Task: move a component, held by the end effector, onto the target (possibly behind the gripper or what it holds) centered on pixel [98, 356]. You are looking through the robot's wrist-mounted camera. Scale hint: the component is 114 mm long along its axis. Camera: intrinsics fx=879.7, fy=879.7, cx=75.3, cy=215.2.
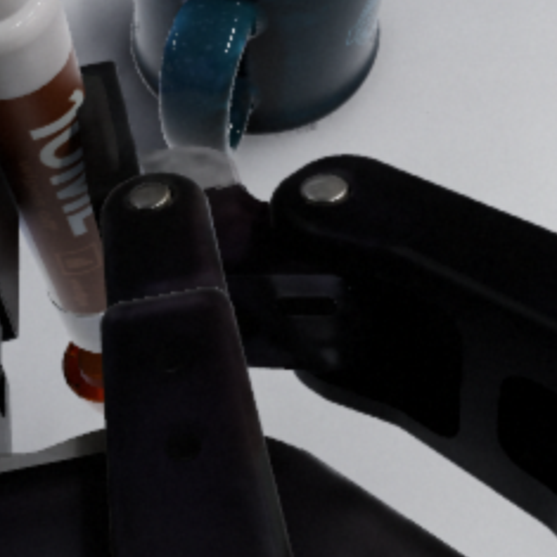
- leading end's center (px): x=103, y=314
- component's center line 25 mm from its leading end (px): x=82, y=255
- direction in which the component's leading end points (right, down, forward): [0.19, 0.54, 0.82]
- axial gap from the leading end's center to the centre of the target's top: 18.7 mm
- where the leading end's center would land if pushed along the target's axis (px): x=112, y=341

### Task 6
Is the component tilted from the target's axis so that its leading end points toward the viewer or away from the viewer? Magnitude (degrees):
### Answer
toward, 8°

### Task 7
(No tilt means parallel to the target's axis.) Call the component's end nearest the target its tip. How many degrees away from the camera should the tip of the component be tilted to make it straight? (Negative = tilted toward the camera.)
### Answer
8°

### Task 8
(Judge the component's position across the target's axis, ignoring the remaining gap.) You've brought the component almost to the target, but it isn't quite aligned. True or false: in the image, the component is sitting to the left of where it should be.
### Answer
False

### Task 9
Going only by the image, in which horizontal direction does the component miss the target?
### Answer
Rightward

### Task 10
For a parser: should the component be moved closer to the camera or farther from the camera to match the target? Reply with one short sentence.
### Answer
It should be moved closer to the camera.

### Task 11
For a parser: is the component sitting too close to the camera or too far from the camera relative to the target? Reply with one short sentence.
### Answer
It is too far from the camera.
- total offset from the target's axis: 4.7 mm
